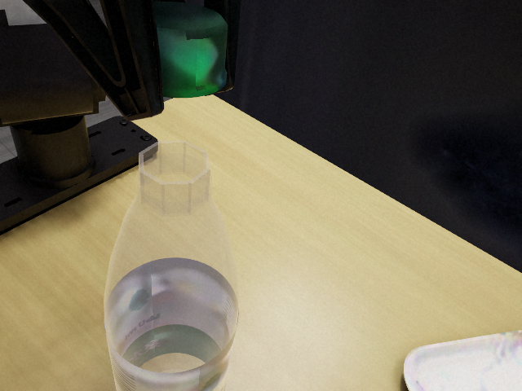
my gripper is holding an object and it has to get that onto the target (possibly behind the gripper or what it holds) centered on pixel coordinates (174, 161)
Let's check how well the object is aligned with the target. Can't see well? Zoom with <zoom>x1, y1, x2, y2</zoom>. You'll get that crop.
<zoom>60, 0, 310, 250</zoom>
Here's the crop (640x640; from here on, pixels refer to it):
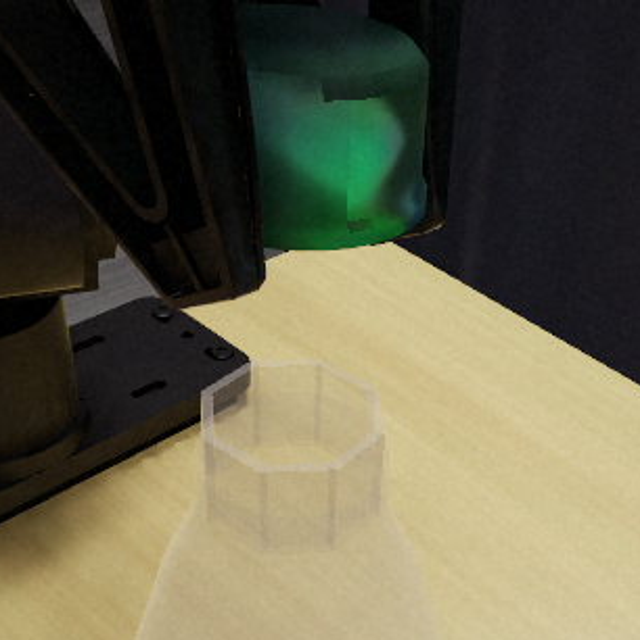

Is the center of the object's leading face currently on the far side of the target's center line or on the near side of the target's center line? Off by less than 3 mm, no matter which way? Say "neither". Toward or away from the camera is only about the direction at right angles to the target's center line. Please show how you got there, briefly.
Bottom at (296, 193), target at (293, 412)
Gap along the axis ≈ 26.5 mm
Pushed straight on, it lands at (294, 366)
Its miss has a component of 45.8 px to the far side
Scale that way ≈ 4.54 px/mm
Offset = 45.8 / 4.54 = 10.1 mm
So: far side

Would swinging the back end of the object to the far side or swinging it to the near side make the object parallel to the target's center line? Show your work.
If it were straight, the object would be seen about 61° from end-on
It's seen about 67° from end-on
Its back end leans 67 - 61 = 6° to the far side, so its bottom points to the near side
So: near side
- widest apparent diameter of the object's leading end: 265 px
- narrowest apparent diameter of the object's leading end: 105 px
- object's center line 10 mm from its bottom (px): (296, 113)
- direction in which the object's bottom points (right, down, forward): [-0.12, 0.79, 0.60]
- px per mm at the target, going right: 7.7
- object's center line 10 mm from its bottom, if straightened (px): (296, 116)
